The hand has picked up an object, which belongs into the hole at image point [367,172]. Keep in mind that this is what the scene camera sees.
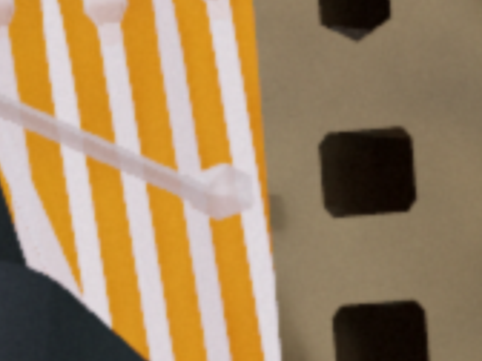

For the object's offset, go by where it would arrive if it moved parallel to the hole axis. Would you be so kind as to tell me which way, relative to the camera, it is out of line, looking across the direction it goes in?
Away from the camera
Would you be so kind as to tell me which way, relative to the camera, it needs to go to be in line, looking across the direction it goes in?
Toward the camera
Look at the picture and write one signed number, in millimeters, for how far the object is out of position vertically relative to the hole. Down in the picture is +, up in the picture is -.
+3 mm
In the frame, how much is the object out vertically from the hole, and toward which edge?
3 mm, toward the bottom edge
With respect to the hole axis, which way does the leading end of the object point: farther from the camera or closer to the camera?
Closer
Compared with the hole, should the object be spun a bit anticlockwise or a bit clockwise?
clockwise
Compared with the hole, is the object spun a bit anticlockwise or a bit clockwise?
anticlockwise
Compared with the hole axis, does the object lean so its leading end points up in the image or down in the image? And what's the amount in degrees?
13.5 deg down
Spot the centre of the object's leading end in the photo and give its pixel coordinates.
x=236, y=198
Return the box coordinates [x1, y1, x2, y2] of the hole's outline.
[317, 125, 417, 219]
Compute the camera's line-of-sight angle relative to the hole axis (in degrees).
16.6
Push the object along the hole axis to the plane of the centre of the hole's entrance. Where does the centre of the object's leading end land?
x=254, y=198
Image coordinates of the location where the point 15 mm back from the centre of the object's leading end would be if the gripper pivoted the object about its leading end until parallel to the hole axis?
x=180, y=196
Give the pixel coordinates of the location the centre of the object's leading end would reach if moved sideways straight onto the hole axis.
x=350, y=171
